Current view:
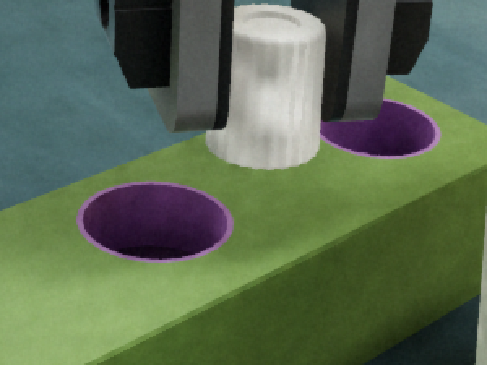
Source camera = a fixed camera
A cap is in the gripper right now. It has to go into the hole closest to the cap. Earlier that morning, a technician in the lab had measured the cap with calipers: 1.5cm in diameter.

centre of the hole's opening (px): (155, 220)
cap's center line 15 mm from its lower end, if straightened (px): (272, 45)

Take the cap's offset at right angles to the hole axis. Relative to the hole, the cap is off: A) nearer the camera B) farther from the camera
A

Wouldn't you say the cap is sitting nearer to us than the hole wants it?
Yes

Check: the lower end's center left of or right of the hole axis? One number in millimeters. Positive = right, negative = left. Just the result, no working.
14

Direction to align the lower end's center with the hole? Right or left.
left

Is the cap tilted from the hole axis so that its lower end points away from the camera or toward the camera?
toward

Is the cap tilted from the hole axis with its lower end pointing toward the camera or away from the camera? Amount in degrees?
toward, 4°
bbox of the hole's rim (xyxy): [82, 184, 227, 259]
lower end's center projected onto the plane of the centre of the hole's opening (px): (251, 255)
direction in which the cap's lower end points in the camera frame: [-0.13, 0.91, 0.39]
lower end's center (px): (262, 146)
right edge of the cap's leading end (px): (318, 149)
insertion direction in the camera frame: [-0.16, 0.88, 0.45]
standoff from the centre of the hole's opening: 17 mm
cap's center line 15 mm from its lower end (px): (270, 42)
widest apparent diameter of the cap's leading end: 114 px
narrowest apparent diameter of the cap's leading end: 47 px
